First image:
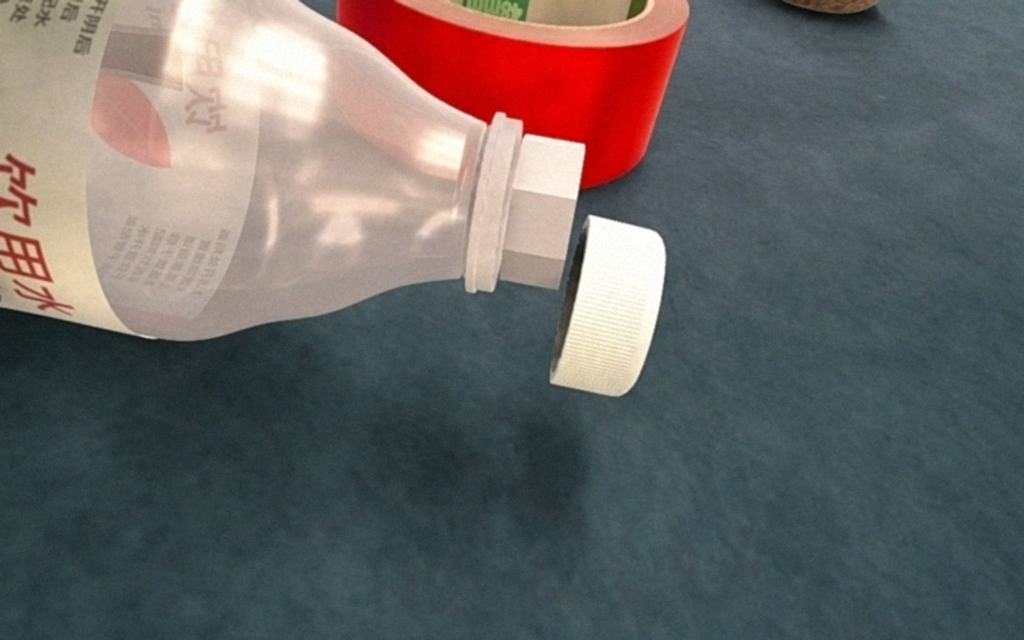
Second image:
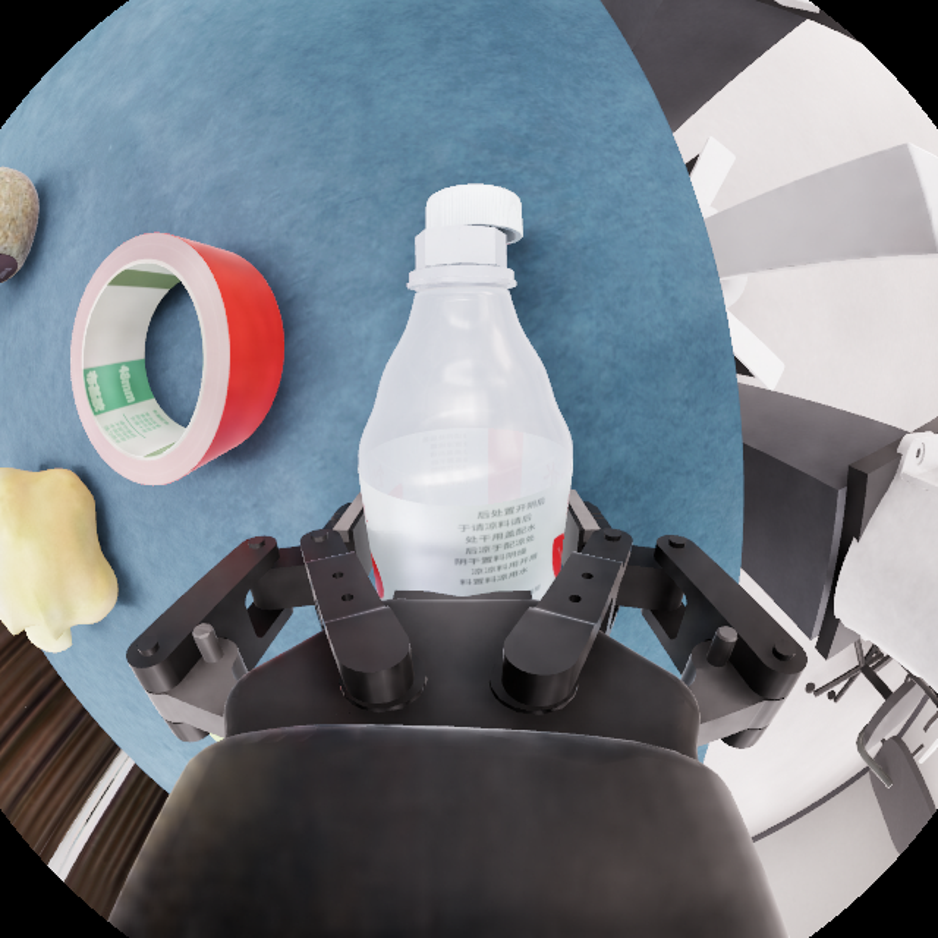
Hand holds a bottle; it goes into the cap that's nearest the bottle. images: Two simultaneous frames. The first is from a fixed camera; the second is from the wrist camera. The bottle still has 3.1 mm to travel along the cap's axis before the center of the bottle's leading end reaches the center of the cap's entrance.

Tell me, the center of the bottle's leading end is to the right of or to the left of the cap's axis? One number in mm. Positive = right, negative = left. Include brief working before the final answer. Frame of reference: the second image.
Leading end at (460, 234), cap at (474, 237)
Gap along the axis ≈ 3.1 mm
Pushed straight in, it lands at (460, 224)
Its miss has a component of 13.7 px left
Scale that way ≈ 3.22 px/mm
Offset = 13.7 / 3.22 = 4.3 mm
Answer: -4.3
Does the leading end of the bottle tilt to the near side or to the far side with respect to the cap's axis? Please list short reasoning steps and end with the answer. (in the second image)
If it were straight, the bottle would be seen about 75° from end-on
It's seen about 78° from end-on
Its back end leans 78 - 75 = 3° to the far side, so its leading end points to the near side
Answer: near side
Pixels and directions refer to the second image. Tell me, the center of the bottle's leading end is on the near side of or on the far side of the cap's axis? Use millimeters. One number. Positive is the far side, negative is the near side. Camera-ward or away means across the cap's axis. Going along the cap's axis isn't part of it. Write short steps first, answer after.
The second image: leading end at (460, 234), cap at (474, 237)
The first image: leading end at (572, 216), cap at (569, 299)
Let g be the gap along the axis, d the offset away from the second image's camera, and s the offset to the right in the second image
s ≈ -4.3 mm
In the second image it looks -0.9 mm out along the axis: 0.97 g + 0.26 d = -0.9
In the first image it looks -14.4 mm across the axis (down is positive): 0.78 d + 0.62 s = -14.4
Solving: g = 3.1 mm, d = -15.0 mm
Answer: -15.0
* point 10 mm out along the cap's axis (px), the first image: (516, 287)
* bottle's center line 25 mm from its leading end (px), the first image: (433, 192)
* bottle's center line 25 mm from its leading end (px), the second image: (462, 315)
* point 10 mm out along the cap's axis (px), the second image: (474, 265)
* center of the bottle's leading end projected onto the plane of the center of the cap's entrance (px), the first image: (589, 220)
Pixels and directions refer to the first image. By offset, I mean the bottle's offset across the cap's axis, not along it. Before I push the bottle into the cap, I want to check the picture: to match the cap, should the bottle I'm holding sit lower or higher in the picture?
lower
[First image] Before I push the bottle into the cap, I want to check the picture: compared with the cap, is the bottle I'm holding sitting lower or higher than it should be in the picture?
higher
